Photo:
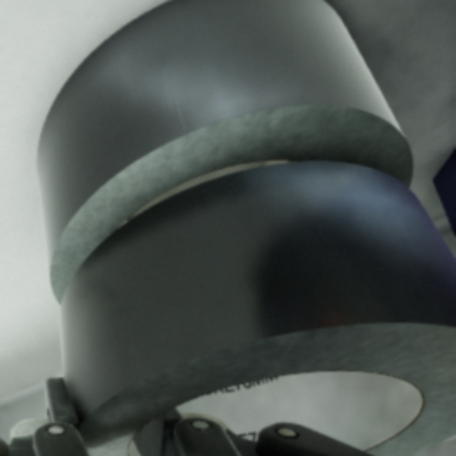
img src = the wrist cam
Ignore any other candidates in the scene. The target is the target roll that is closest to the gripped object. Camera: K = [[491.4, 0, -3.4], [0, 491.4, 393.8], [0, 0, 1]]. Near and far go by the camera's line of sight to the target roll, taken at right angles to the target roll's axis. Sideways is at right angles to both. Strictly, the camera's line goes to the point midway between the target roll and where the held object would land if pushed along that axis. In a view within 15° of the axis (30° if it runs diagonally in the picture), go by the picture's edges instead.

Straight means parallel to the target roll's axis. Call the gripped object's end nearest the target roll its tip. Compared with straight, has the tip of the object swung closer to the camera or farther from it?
farther
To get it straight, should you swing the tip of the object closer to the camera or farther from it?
closer
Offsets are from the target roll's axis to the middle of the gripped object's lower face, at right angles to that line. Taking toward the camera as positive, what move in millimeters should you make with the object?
13.4 mm
